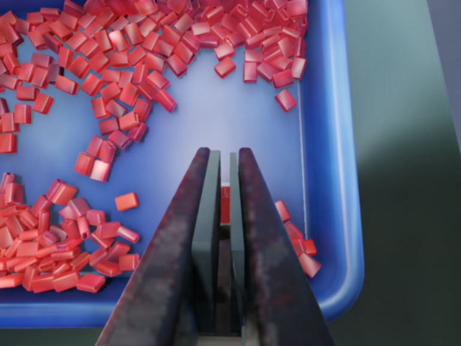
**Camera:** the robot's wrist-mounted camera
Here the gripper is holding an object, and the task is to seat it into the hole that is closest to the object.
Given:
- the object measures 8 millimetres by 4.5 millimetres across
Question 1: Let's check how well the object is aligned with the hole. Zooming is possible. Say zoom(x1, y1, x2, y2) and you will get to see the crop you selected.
zoom(170, 170, 270, 270)
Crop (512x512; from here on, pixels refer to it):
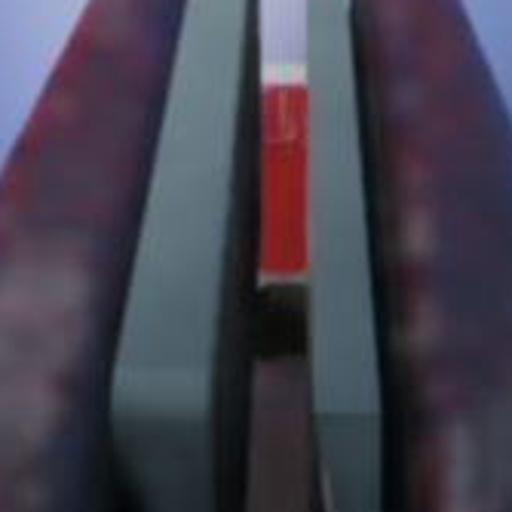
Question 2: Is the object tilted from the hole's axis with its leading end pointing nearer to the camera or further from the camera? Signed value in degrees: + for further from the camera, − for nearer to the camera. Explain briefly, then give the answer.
Leading end at (283, 240)
10 mm back along its center line: (281, 128)
If it were straight, that would be at (279, 115)
The difference has a component of 11.2 px nearer to the camera
At about 7.15 px/mm, that's 11.2 / 7.15 = 1.6 mm
Its back end leans asin(1.6 / 10) = 9° that way, so its leading end points further from the camera
=> 9
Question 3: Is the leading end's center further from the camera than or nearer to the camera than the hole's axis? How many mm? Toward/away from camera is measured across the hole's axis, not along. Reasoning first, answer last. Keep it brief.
Leading end at (283, 240), hole at (285, 320)
Gap along the axis ≈ 7.0 mm
Pushed straight in, it lands at (285, 321)
Its miss has a component of 1.2 px nearer to the camera
Scale that way ≈ 8.58 px/mm
Offset = 1.2 / 8.58 = 0.1 mm
=> 0.1 mm nearer
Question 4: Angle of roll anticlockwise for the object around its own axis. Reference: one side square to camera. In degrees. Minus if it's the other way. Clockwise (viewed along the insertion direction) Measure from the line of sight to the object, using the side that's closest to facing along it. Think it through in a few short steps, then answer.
Across its leading end, its midline runs from (251, 240) to (314, 241)
Square to the camera, that would run from (251, 241) to (314, 240)
So it's rolled about 2° clockwise
=> -2
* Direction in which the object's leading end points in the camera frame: [0.00, 0.84, 0.54]
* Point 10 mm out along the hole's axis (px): (281, 203)
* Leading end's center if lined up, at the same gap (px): (282, 239)
